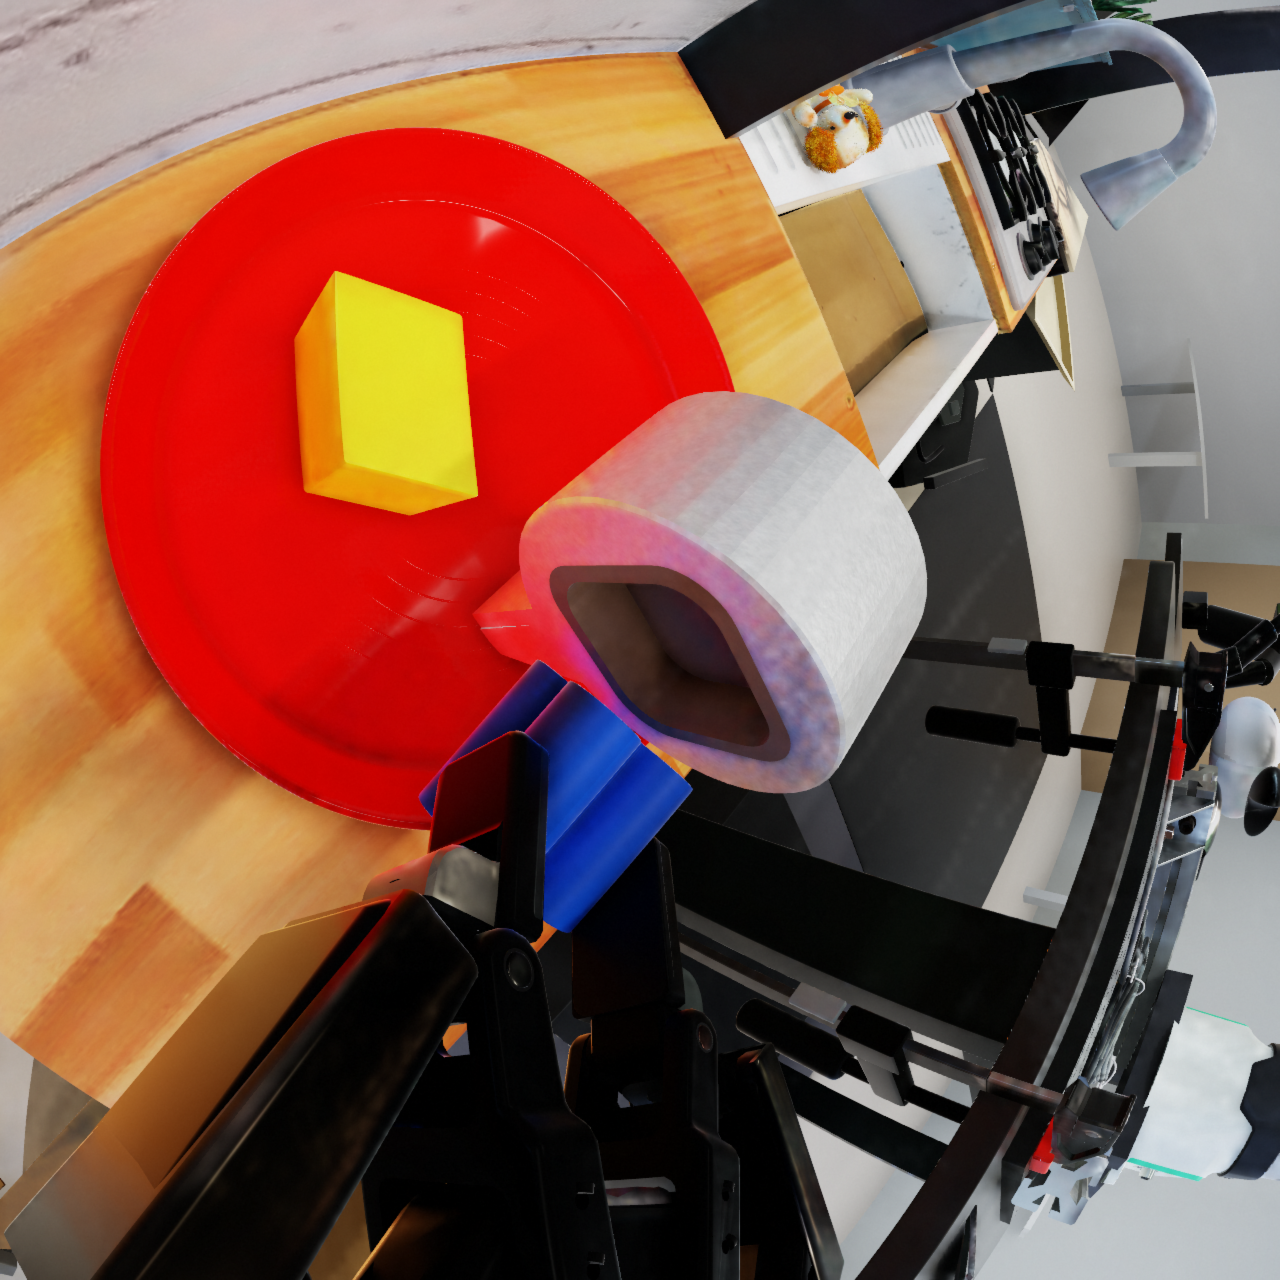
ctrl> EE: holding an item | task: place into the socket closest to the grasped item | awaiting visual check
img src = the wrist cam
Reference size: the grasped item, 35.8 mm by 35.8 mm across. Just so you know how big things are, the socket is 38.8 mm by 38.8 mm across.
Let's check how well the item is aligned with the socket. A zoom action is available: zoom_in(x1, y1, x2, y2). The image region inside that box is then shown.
zoom_in(480, 460, 840, 820)
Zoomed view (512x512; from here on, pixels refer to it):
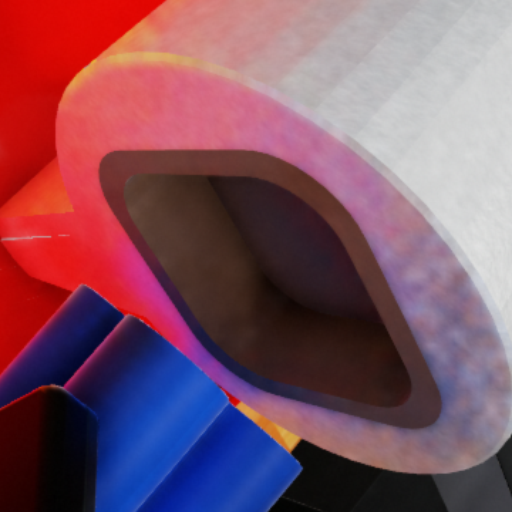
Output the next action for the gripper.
Swing the item's tail end 16° closer to the camera, pivoting on its leading end. Roll it 4° clockwise, as seen from its tail end. Shift the item 21.0 mm closer to the camera. Then slide it straight in.
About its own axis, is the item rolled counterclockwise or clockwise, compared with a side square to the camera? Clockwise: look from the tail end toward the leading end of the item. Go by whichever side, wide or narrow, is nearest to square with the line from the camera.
Clockwise
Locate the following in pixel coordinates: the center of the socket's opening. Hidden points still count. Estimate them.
(261, 292)
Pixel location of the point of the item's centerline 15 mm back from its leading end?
(122, 452)
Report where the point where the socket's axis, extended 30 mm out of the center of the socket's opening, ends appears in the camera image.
(112, 465)
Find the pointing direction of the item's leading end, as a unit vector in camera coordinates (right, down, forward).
[0.64, -0.74, 0.20]
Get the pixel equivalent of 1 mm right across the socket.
7.7
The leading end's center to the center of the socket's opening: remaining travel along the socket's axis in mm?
7.4 mm
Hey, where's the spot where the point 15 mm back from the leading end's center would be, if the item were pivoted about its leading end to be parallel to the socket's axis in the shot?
(124, 449)
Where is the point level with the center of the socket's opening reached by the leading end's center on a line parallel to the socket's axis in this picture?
(219, 340)
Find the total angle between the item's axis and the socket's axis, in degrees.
16°
